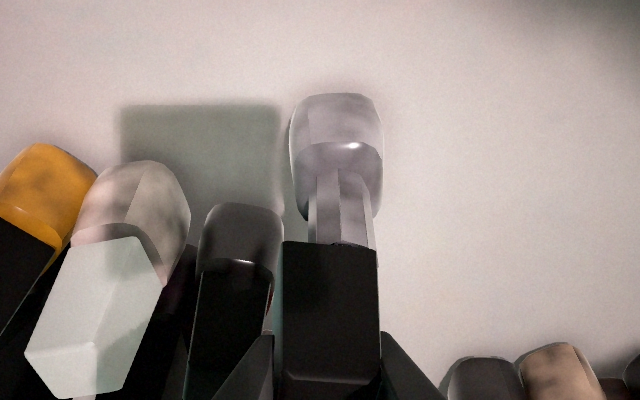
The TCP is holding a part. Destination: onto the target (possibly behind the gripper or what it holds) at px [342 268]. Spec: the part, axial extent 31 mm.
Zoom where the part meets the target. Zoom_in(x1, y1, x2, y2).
zoom_in(210, 120, 490, 400)
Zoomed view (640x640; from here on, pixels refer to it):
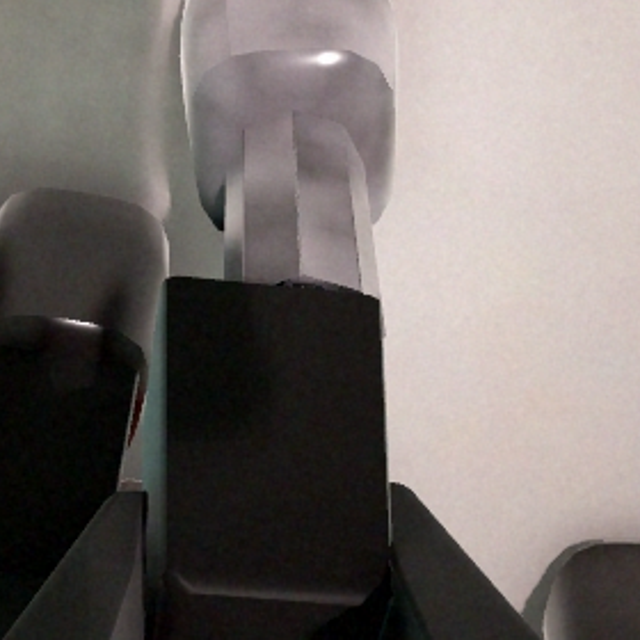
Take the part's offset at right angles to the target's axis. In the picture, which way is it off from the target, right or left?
left
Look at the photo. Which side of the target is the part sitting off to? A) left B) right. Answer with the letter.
A
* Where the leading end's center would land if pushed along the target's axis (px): (258, 338)
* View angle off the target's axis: 41°
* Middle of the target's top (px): (303, 338)
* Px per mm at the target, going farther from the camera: 8.1
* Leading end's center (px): (258, 368)
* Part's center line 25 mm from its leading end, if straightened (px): (261, 593)
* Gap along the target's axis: 4 mm
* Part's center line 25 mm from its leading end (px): (262, 594)
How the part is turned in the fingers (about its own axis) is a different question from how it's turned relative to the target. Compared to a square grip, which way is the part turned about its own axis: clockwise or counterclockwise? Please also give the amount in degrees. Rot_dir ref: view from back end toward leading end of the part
Clockwise, 9°
